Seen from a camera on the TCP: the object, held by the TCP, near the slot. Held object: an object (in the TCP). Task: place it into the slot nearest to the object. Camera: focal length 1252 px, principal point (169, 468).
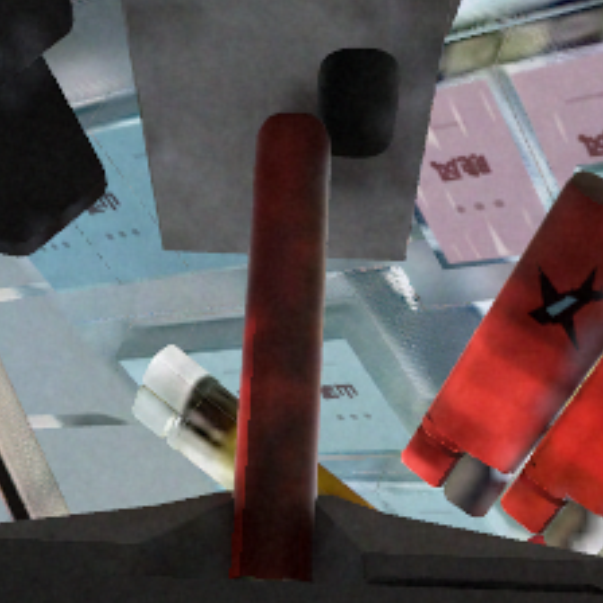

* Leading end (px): (293, 157)
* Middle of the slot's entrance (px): (356, 106)
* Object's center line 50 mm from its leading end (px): (275, 491)
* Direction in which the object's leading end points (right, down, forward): [0.08, -0.94, 0.34]
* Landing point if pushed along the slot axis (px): (295, 130)
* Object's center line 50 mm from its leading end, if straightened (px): (268, 489)
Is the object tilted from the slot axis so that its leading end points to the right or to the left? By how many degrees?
Left, 1°
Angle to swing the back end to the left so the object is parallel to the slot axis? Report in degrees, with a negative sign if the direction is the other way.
1
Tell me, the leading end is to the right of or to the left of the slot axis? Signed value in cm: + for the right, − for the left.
-0.8
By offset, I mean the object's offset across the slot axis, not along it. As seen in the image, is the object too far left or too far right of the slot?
Too far left
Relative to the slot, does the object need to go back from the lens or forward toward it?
Forward toward the lens, 6 mm.
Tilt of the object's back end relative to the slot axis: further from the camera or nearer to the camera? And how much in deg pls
Further, 1°
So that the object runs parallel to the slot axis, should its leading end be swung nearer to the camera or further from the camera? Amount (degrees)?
Further, 1°
